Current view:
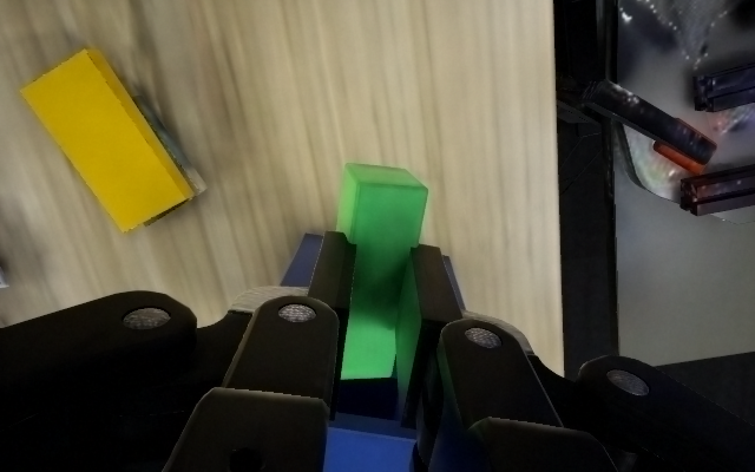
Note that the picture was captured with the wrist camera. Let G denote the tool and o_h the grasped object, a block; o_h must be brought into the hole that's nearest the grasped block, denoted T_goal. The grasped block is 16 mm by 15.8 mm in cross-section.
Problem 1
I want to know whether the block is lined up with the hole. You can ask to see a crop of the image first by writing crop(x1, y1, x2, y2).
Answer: crop(190, 42, 620, 472)
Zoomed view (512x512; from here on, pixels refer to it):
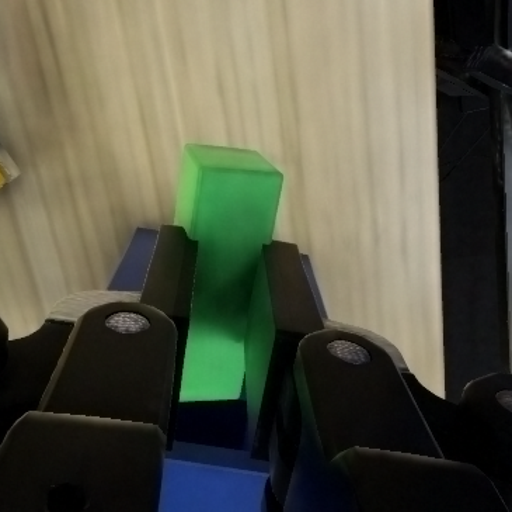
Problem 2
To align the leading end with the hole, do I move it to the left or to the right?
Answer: right
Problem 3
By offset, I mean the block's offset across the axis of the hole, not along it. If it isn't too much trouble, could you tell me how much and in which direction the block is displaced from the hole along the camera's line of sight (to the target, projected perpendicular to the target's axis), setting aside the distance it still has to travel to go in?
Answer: 1 mm away from the camera
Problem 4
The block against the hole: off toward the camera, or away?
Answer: away
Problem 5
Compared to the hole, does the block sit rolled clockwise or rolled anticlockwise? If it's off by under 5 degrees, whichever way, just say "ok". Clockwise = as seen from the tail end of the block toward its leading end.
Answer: anticlockwise
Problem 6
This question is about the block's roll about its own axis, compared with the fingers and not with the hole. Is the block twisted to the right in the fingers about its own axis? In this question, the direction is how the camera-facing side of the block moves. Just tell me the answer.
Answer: yes
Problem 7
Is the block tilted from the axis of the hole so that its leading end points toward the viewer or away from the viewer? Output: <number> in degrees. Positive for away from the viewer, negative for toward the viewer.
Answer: -0.2
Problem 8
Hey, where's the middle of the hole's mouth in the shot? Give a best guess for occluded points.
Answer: [215, 419]
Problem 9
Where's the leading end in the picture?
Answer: [195, 379]
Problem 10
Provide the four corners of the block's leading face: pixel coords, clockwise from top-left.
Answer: [153, 359], [221, 359], [240, 402], [164, 404]
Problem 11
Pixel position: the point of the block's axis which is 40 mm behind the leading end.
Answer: [224, 202]
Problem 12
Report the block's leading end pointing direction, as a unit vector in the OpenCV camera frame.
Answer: [-0.16, 0.93, 0.33]
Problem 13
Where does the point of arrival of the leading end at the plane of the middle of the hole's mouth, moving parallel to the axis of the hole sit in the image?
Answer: [189, 410]
